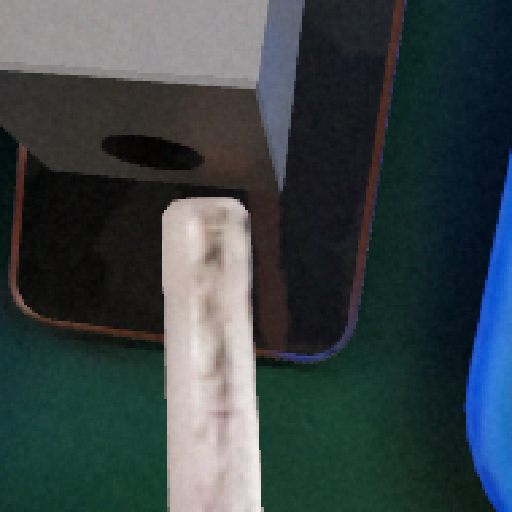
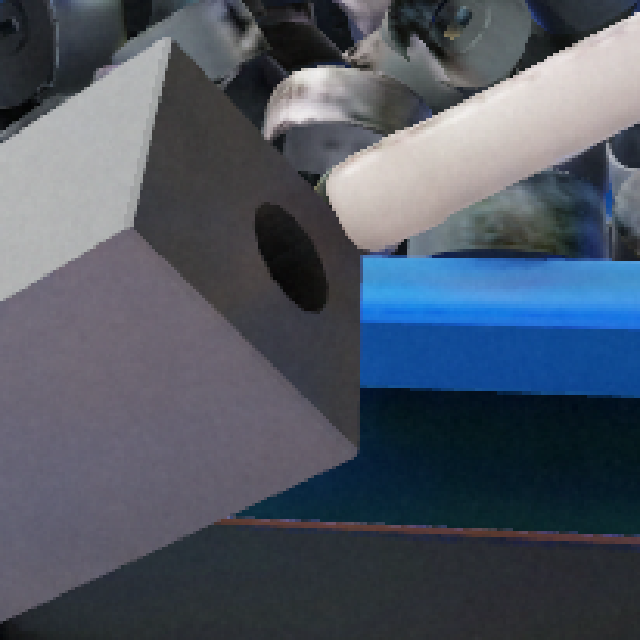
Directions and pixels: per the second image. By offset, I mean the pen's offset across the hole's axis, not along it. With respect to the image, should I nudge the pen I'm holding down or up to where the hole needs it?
down
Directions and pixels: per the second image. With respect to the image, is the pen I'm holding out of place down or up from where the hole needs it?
up
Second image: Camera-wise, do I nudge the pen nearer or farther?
nearer
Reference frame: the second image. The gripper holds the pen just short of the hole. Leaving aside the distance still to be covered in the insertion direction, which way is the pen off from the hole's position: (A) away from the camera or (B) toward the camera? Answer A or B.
A
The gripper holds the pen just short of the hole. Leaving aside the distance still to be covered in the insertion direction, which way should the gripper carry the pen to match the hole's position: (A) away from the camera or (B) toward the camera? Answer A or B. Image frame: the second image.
B
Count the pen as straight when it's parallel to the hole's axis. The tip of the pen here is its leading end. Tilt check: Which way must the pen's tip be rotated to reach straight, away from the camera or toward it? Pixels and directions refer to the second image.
The tip must be rotated 12° away from the camera.
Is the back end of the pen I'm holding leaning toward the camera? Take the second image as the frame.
No.
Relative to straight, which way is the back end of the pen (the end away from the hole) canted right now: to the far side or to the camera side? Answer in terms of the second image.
Far side
